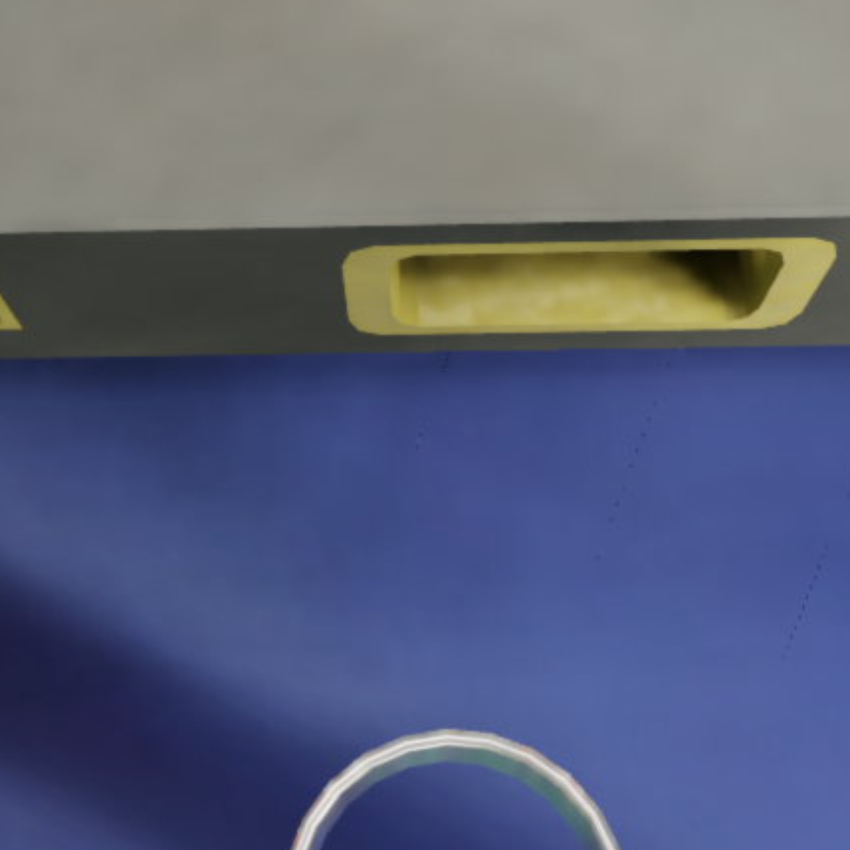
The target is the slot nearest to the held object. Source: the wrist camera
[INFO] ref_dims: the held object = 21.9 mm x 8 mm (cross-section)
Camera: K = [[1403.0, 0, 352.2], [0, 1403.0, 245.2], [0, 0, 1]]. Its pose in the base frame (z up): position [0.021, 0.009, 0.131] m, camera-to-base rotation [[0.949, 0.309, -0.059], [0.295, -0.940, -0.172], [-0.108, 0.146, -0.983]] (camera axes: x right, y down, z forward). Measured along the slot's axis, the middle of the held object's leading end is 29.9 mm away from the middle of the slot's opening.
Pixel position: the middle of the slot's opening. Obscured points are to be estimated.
(580,289)
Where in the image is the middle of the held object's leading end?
(445,736)
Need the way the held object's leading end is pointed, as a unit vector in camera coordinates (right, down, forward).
[-0.02, -0.90, 0.44]
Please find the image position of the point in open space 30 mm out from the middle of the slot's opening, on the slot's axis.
(614,743)
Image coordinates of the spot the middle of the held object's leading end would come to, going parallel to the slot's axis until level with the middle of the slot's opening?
(433,275)
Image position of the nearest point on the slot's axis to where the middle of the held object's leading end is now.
(614,741)
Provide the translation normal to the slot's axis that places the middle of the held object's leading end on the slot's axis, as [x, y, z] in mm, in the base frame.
[10.1, 1.7, -3.2]
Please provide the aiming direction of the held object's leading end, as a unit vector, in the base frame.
[-0.33, 0.76, -0.56]
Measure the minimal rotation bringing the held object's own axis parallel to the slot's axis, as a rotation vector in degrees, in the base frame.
[1, -1, -1]
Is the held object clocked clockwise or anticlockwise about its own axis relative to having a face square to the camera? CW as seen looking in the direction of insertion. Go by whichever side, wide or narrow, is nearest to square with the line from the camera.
clockwise
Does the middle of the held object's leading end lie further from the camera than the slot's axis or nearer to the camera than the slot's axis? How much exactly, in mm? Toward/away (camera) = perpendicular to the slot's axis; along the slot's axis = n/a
3.7 mm nearer
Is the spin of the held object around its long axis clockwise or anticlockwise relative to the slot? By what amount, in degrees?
0°
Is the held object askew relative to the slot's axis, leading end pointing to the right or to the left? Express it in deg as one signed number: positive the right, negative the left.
-1
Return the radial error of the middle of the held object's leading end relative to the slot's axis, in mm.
10.7
